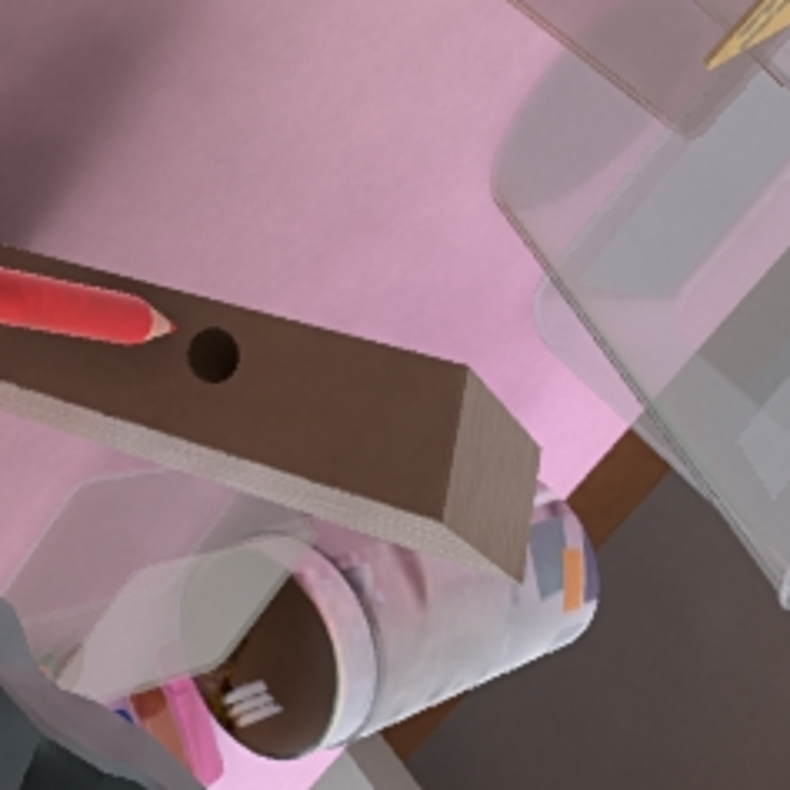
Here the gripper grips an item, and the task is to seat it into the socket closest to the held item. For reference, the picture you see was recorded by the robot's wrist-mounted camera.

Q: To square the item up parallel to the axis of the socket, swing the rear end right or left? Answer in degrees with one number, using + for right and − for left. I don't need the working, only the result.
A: +10.7
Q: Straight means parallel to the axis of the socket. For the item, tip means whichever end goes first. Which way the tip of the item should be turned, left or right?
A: It should be turned to the left.
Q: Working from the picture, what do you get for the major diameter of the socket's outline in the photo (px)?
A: 57
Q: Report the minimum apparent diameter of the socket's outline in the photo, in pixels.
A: 51
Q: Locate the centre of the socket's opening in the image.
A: (213, 355)
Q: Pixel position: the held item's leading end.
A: (174, 328)
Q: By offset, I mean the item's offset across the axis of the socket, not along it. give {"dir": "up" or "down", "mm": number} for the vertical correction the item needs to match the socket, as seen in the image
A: {"dir": "down", "mm": 3.3}
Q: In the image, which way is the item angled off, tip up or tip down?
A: Tip up
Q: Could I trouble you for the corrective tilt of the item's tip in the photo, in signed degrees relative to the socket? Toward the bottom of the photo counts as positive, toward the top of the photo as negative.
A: +7.8°
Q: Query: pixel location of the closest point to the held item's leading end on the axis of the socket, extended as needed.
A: (199, 345)
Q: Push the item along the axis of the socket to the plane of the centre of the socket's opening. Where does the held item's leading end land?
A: (188, 338)
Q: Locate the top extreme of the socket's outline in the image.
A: (209, 327)
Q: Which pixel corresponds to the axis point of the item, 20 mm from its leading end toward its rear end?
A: (110, 315)
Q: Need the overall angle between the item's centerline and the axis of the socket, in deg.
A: 13.3
